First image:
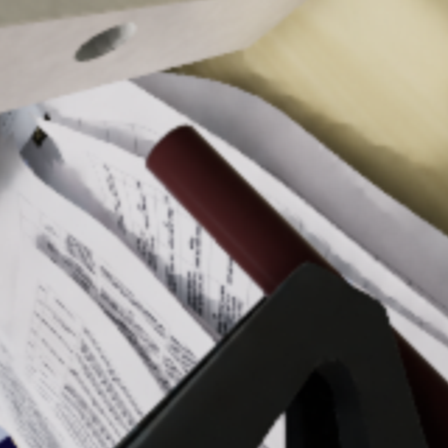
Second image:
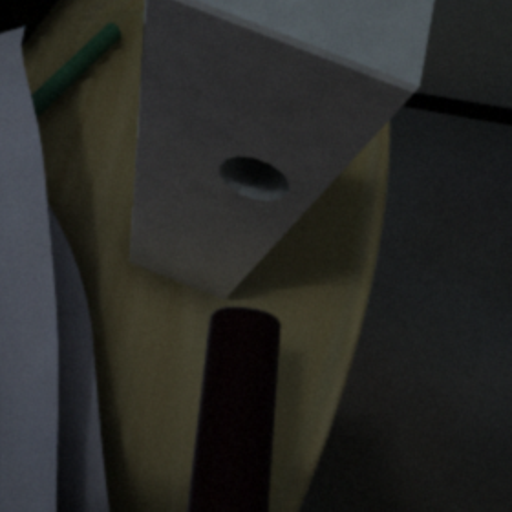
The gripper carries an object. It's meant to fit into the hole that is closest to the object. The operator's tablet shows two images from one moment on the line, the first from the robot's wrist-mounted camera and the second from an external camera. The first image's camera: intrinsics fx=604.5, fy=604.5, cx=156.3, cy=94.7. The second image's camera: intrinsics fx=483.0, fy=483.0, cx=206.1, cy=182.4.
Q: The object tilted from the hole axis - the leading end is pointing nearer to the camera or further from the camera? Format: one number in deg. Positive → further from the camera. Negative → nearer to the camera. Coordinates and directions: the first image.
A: 5

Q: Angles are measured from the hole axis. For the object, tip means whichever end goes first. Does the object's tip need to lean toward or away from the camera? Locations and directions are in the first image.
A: It needs to lean toward the camera.

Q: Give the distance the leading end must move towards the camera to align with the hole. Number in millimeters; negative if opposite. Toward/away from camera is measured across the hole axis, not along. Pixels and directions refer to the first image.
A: -6.9

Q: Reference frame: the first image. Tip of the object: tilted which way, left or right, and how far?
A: 13° to the left

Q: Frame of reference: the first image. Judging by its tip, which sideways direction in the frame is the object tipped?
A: Left
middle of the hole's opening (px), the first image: (105, 42)
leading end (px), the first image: (163, 141)
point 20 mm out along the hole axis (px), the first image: (155, 127)
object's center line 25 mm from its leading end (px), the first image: (263, 243)
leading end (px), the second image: (246, 310)
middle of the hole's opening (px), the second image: (253, 180)
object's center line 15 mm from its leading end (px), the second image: (235, 421)
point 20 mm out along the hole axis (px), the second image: (219, 281)
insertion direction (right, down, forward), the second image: [0.33, -0.83, 0.45]
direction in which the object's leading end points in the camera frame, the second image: [0.12, -0.93, 0.35]
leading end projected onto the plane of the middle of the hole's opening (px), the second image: (286, 177)
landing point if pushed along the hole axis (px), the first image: (99, 32)

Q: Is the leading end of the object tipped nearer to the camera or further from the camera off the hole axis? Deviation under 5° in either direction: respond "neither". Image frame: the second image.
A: nearer

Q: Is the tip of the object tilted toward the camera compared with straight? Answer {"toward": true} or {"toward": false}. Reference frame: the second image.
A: {"toward": true}

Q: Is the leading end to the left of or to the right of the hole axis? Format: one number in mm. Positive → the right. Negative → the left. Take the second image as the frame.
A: 5.3

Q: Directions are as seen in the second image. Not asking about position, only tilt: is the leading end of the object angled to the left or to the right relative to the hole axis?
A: left

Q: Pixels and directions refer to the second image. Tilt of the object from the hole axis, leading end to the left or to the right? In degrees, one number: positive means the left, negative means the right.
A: 12
